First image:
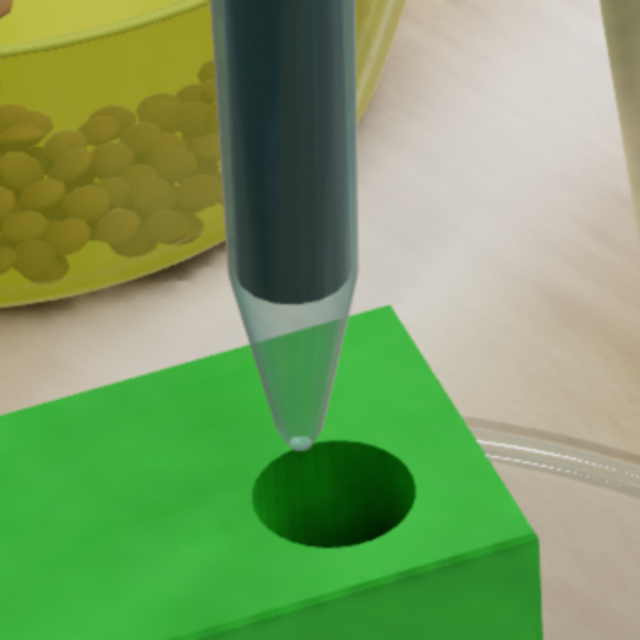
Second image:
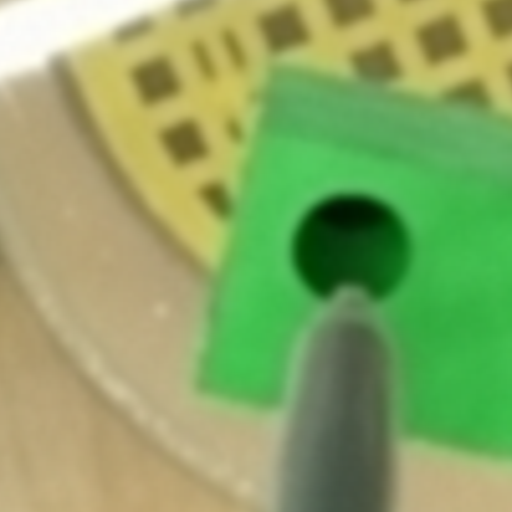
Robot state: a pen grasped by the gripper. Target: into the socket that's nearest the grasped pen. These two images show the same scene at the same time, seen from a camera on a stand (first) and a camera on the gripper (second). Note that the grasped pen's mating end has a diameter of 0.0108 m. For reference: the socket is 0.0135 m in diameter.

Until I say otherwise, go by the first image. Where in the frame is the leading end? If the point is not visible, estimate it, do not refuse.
(300, 443)

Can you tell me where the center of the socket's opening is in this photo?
(333, 493)

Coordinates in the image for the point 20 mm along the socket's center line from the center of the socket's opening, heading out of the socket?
(320, 304)

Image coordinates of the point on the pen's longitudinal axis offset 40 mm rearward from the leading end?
(284, 45)

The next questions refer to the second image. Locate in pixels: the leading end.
(352, 296)

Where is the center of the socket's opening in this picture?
(351, 250)

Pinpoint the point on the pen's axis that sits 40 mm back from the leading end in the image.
(337, 458)

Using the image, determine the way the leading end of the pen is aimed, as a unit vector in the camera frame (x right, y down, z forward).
[-0.03, -0.22, 0.97]

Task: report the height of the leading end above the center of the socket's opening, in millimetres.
2.4 mm

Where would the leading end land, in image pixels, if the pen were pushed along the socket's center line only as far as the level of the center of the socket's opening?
(352, 288)

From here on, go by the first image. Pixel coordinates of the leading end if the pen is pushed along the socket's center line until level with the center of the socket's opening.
(302, 465)

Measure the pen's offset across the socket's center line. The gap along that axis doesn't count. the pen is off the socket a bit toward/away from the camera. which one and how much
away, 3.8 mm

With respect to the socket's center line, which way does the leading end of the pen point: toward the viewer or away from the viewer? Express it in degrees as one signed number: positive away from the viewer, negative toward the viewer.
-1

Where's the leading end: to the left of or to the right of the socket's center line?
left

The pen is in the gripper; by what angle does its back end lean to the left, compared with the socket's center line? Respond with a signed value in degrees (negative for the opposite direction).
-1

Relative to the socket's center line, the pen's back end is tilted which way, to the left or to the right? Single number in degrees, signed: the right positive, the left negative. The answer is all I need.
1
